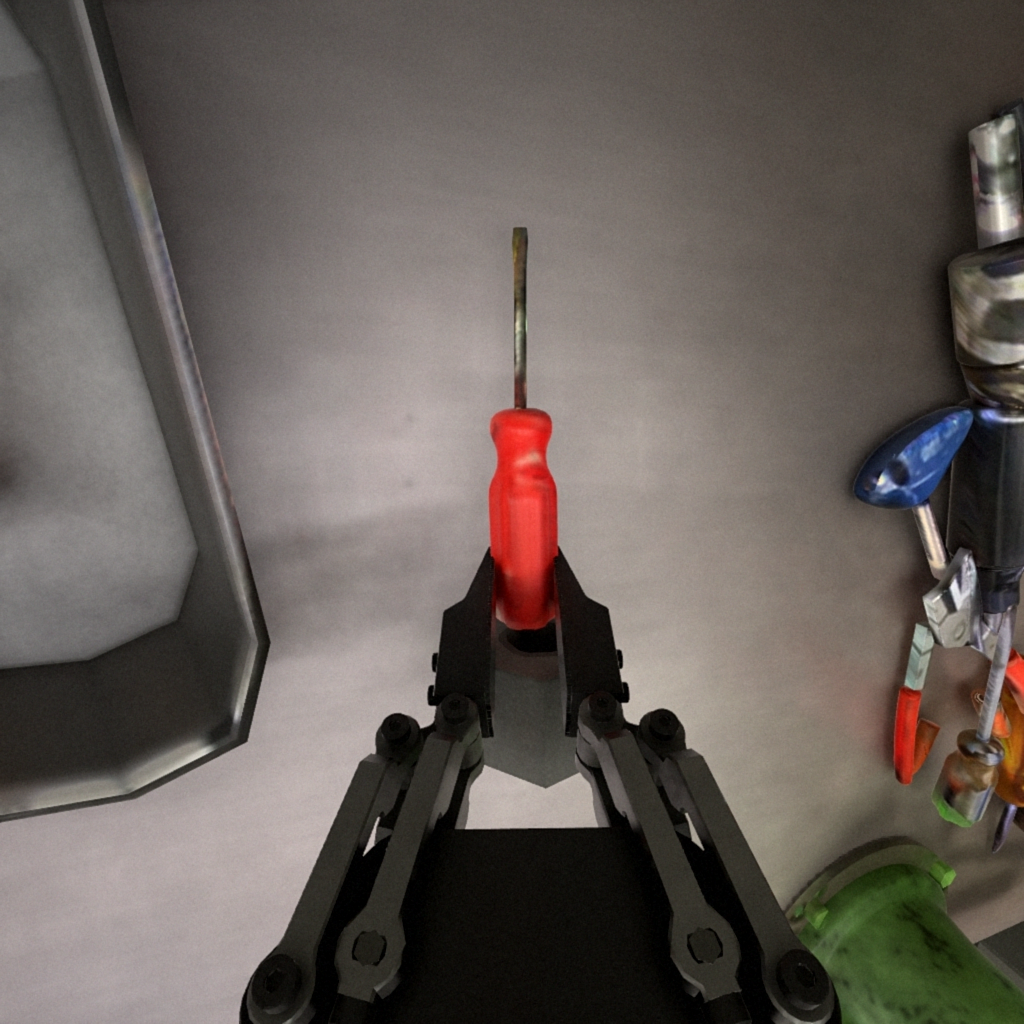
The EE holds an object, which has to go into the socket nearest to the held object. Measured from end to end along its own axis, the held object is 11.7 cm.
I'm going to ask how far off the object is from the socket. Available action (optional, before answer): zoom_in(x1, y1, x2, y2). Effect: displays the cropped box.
zoom_in(370, 320, 730, 680)
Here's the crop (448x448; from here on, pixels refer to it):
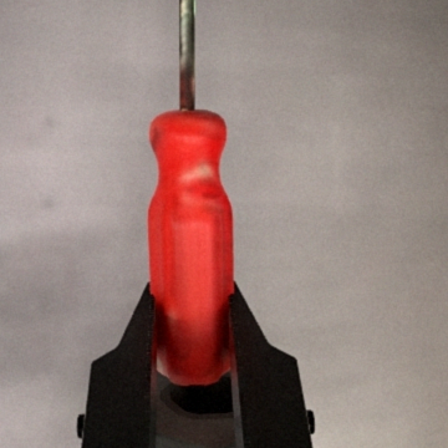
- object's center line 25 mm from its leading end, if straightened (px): (191, 285)
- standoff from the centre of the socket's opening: 8 mm
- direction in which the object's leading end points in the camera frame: [0.03, 0.96, 0.27]
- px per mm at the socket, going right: 3.7
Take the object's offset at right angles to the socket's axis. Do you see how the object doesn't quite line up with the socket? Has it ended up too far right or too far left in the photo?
It's ended up too far left.
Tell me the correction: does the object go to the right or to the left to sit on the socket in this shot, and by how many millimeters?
To the right, 4 millimeters
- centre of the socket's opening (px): (210, 393)
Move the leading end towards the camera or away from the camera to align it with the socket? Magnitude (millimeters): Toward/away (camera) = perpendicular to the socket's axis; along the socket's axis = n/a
6 mm away
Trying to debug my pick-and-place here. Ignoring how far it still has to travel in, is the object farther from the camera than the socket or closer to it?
Closer
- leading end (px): (194, 375)
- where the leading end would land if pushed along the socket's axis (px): (195, 404)
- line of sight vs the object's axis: 63°
